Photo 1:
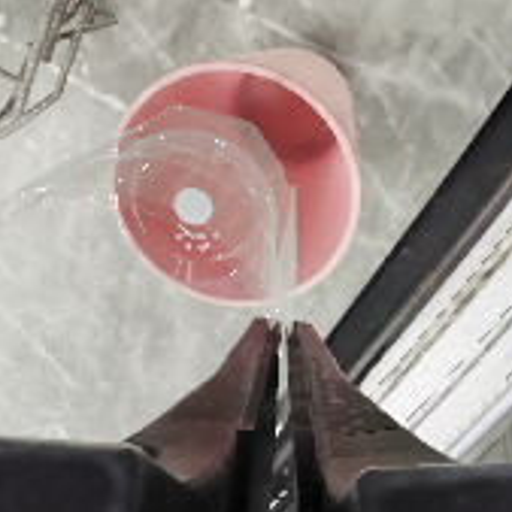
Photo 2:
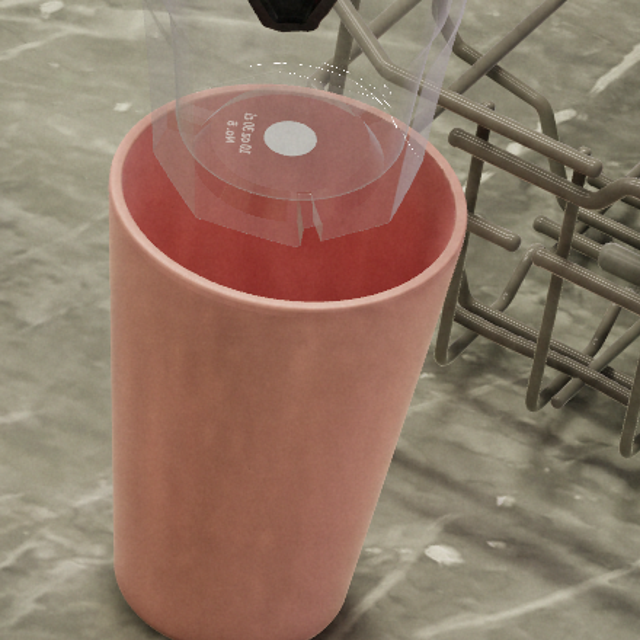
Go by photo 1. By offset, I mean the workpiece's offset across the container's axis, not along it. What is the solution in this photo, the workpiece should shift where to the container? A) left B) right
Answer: B
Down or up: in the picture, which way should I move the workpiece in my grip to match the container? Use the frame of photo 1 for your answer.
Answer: up
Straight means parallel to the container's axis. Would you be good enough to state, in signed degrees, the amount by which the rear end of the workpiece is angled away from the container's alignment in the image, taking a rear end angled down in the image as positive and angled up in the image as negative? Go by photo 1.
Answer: +2°
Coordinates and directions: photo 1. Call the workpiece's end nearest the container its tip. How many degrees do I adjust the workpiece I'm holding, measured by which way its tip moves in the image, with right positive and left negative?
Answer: 3°
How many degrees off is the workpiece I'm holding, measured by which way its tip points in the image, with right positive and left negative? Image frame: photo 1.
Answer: -3°
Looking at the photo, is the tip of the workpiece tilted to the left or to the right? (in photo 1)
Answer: To the left.
